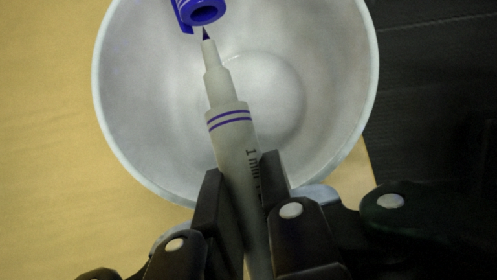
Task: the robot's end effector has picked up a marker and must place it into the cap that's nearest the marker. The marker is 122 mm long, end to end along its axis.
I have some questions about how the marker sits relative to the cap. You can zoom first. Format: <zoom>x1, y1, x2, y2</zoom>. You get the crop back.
<zoom>140, 0, 250, 110</zoom>
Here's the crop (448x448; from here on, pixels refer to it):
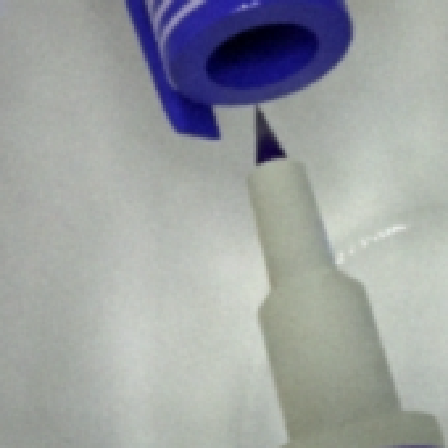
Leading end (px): (254, 99)
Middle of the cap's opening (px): (262, 57)
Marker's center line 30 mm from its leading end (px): (338, 396)
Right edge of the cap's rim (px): (318, 40)
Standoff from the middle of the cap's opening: 4.7 mm
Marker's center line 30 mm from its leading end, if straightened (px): (347, 403)
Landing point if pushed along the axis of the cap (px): (240, 52)
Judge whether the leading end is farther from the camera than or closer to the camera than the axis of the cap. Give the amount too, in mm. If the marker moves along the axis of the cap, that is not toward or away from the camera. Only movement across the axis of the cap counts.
Closer, 1.9 mm
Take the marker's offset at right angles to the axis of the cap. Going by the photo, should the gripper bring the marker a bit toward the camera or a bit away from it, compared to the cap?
A bit away from the camera, 1.9 mm.
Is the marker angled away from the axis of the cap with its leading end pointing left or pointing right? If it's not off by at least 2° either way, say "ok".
ok
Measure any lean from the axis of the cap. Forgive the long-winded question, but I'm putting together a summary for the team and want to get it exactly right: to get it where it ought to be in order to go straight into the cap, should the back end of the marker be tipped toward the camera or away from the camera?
Away
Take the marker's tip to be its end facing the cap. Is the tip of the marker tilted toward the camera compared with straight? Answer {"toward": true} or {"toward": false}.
{"toward": false}
